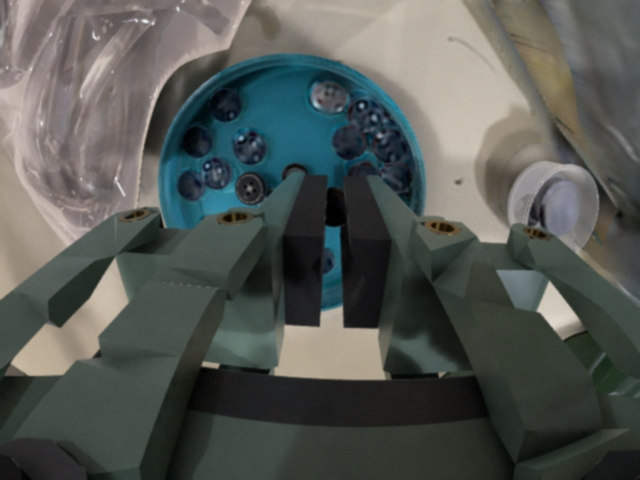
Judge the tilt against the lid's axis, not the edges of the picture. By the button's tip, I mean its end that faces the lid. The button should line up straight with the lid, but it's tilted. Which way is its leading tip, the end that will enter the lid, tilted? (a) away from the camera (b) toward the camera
a

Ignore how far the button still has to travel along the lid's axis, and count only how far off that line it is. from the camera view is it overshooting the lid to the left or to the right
to the right
